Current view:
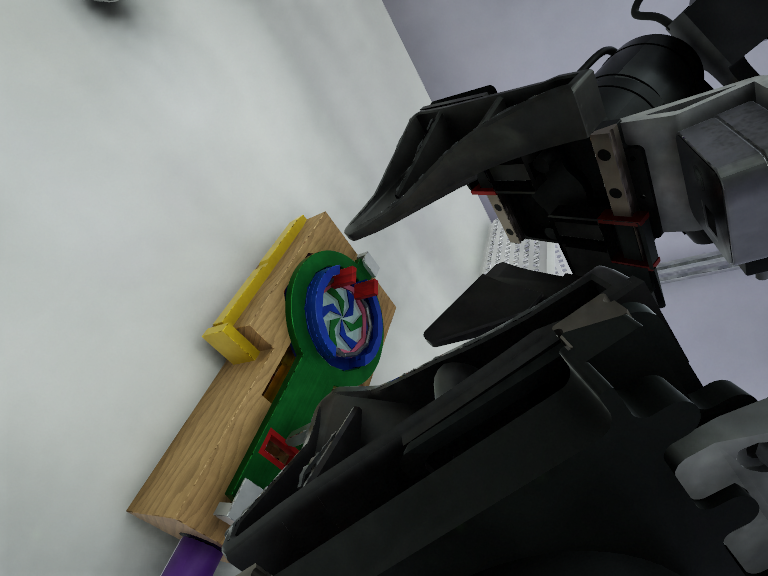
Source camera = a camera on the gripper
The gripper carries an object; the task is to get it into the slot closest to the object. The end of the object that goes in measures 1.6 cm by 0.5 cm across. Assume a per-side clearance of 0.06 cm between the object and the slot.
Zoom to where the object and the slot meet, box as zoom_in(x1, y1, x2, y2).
zoom_in(220, 390, 320, 490)
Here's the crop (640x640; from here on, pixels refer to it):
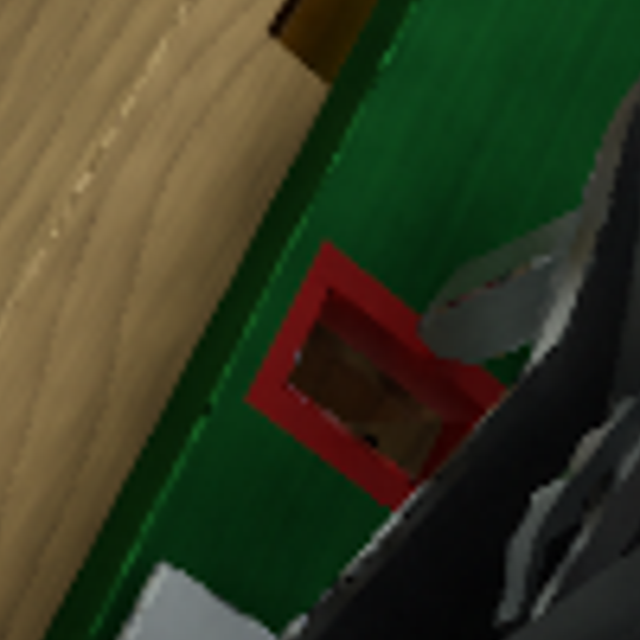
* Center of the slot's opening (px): (391,401)
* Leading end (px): (481,386)
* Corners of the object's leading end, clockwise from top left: (427,297), (555,439), (534,475), (404,332)
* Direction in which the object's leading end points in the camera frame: [-0.75, 0.48, 0.46]
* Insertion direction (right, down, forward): [-0.81, 0.22, 0.54]
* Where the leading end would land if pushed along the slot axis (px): (418,387)

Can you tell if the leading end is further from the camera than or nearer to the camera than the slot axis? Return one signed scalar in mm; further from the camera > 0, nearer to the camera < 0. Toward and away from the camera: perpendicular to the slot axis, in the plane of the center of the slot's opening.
2.4

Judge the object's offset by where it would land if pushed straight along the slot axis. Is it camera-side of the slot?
No.

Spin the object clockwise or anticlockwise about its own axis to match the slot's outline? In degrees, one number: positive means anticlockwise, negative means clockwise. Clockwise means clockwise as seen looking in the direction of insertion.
15.7

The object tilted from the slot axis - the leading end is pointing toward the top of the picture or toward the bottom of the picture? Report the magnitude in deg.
15.3° down

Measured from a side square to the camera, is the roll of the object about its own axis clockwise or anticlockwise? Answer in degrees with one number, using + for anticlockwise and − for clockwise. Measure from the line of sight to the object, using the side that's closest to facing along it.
28.5
